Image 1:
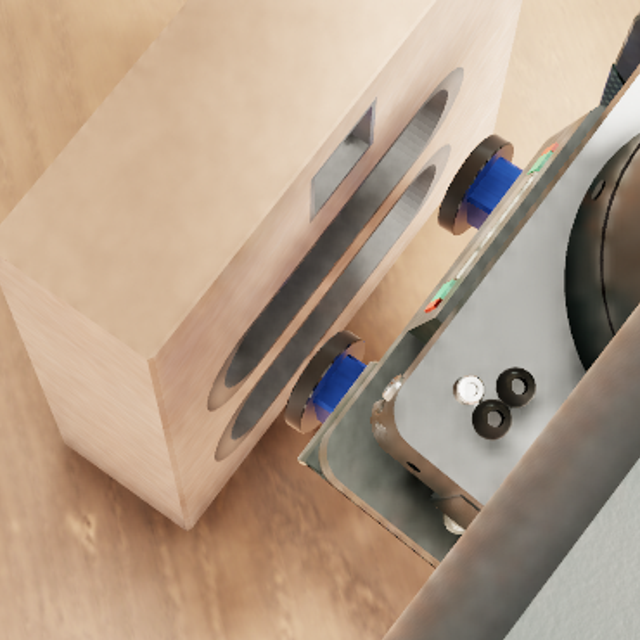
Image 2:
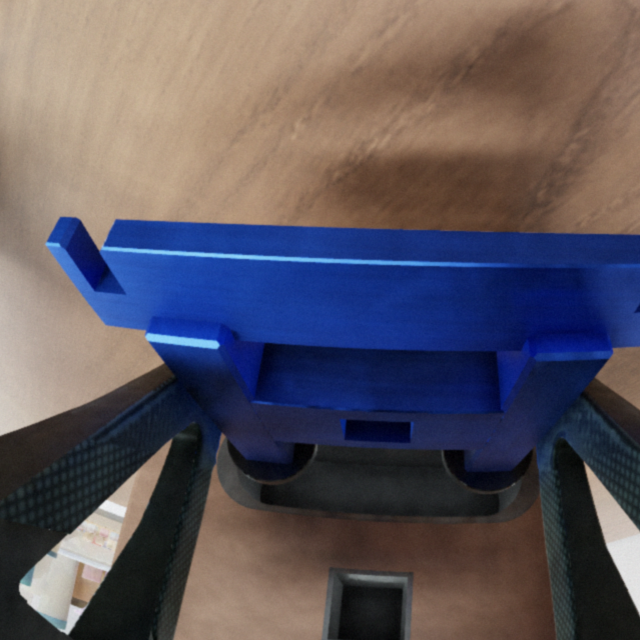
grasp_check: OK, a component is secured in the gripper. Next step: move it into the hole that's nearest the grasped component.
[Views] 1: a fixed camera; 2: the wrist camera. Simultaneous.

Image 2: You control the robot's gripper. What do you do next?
Swing the component's rear end 5 degrees farther from the camera, pivoting on its leading end. Then slide it straight in.
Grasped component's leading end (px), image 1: (393, 276)
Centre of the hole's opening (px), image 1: (338, 237)
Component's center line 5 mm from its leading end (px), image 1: (413, 289)
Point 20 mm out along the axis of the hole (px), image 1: (420, 292)
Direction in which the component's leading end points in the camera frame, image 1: [-0.80, -0.53, 0.28]
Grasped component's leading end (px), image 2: (379, 450)
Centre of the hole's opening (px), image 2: (378, 470)
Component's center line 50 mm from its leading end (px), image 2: (378, 364)
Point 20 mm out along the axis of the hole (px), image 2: (378, 443)
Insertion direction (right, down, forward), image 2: [0.02, 0.75, 0.66]
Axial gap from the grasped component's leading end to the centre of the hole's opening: 13.7 mm
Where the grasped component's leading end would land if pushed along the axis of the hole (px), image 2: (379, 468)
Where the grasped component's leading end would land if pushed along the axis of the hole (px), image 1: (338, 239)
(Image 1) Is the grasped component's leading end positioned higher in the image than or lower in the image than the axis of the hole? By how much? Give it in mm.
Lower, 0.4 mm
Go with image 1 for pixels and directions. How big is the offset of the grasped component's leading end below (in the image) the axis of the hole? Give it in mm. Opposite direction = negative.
0.4
